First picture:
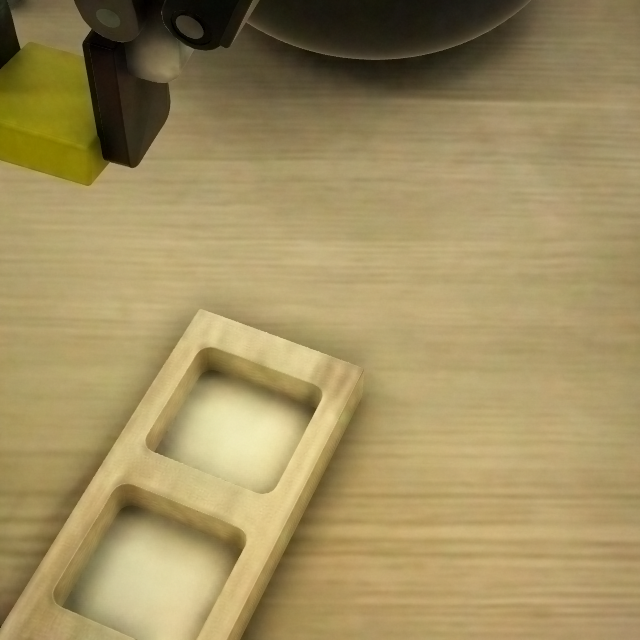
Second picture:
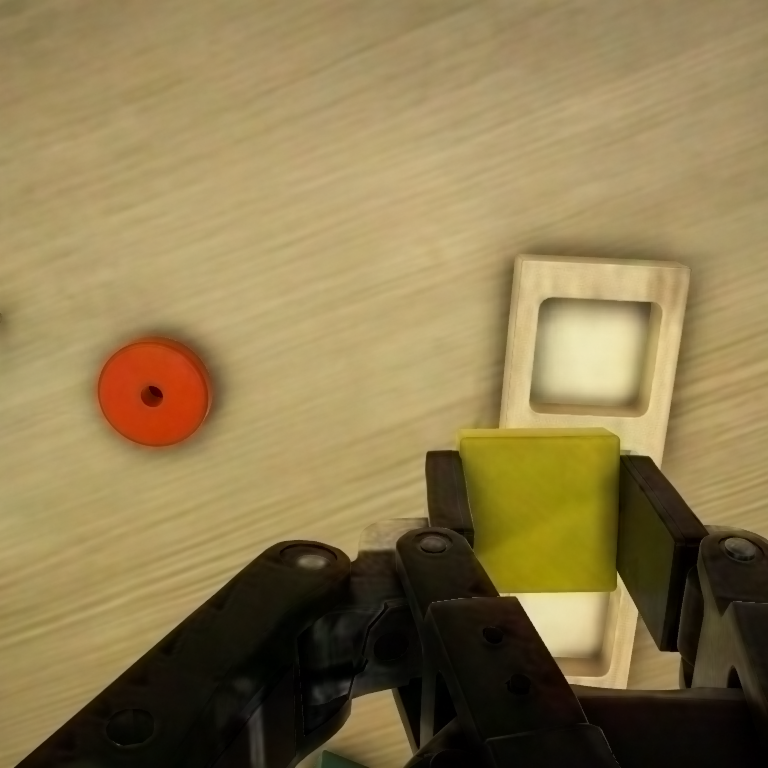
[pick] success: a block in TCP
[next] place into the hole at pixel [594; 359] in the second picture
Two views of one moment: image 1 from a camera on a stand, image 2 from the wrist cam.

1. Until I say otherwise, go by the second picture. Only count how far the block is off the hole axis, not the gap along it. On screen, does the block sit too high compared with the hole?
No

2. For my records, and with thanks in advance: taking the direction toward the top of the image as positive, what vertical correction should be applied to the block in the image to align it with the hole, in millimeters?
+3.3 mm

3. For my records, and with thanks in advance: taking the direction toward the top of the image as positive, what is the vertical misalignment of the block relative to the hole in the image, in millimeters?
-3.3 mm

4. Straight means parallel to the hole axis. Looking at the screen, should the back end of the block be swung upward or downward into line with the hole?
downward

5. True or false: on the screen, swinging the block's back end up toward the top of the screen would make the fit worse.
True

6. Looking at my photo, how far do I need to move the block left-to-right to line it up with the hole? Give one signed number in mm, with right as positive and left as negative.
+38.2 mm

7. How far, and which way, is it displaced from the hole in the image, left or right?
38.2 mm left

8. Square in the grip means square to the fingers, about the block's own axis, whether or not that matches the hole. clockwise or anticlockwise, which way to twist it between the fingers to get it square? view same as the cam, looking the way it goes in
clockwise

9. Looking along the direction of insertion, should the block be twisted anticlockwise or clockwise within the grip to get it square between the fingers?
clockwise

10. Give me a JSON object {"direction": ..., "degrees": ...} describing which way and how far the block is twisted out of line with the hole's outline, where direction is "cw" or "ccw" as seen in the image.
{"direction": "ccw", "degrees": 3}

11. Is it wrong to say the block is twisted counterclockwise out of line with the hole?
No
